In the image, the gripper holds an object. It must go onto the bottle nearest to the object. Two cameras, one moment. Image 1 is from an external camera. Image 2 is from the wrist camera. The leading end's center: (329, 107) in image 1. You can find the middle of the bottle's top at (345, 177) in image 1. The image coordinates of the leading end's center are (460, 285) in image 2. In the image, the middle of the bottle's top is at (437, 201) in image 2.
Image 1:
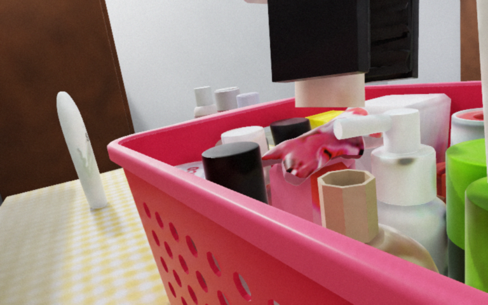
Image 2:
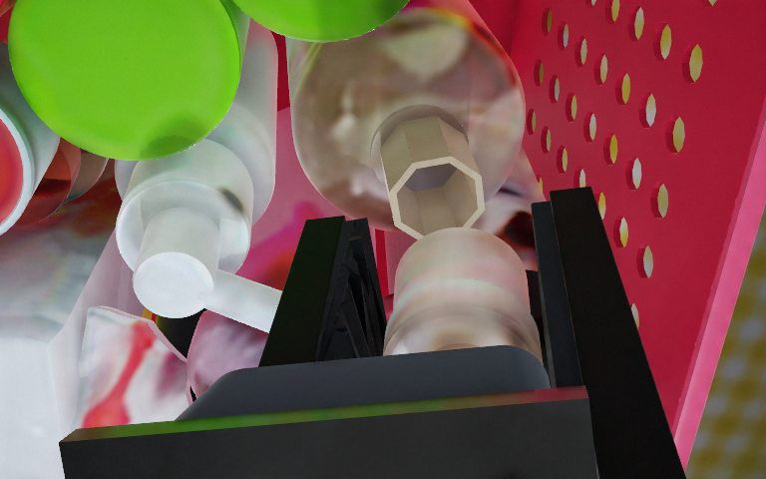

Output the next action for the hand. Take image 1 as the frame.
Swing the object's back end 6.6° left and 8.6° toward the camera, pivoting on its leading end. Shift the object 3.2 mm right and 2.0 mm toward the camera. Then push it straight on.
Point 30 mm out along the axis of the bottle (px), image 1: (337, 94)
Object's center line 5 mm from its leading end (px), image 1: (329, 92)
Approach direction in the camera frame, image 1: [0.15, 0.96, 0.23]
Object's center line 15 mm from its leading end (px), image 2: (458, 334)
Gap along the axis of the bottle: 25.6 mm
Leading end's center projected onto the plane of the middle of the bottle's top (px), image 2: (439, 218)
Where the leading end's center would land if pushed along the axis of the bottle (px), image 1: (335, 176)
